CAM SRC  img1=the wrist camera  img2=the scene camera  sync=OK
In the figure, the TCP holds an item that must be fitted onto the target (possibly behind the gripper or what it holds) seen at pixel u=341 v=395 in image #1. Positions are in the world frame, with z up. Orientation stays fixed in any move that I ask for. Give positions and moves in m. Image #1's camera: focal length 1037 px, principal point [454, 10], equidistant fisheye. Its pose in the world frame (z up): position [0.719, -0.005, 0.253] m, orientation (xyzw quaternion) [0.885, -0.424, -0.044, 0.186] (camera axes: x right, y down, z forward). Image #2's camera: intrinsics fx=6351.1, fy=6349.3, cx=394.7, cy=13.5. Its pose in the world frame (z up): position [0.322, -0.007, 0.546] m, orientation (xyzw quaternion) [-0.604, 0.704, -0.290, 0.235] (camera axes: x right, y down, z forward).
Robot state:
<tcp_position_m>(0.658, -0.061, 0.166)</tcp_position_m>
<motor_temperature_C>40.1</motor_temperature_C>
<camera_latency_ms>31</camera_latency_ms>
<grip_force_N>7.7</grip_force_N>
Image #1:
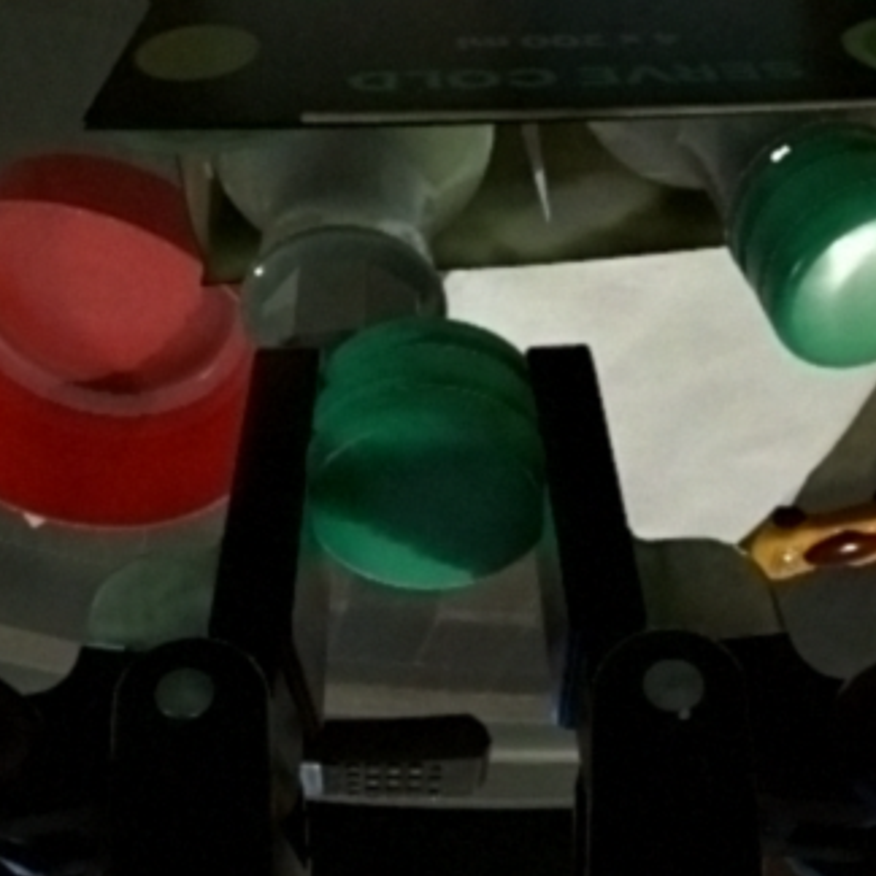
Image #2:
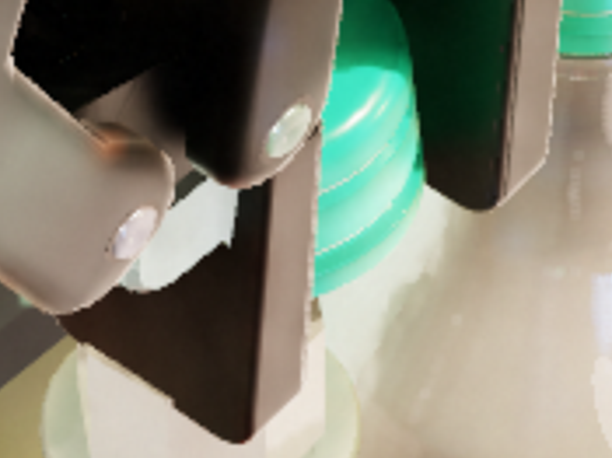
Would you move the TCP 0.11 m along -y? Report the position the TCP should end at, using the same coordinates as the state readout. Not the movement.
(0.658, -0.171, 0.166)
